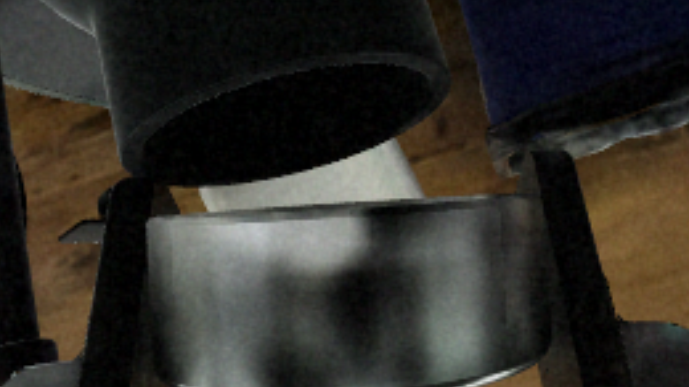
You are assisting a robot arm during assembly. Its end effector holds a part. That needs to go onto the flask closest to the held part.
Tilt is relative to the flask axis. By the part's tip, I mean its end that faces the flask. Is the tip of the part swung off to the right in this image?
Yes.

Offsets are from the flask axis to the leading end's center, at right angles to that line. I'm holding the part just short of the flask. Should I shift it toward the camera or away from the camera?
I should shift it toward the camera.

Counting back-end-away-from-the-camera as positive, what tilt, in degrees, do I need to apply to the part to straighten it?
-13 degrees

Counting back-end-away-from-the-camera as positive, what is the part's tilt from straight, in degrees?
13 degrees

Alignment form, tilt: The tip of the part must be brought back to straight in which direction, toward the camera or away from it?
The tip must be brought back 13° away from the camera.

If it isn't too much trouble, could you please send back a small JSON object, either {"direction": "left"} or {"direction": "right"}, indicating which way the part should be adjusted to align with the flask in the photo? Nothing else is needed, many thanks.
{"direction": "left"}
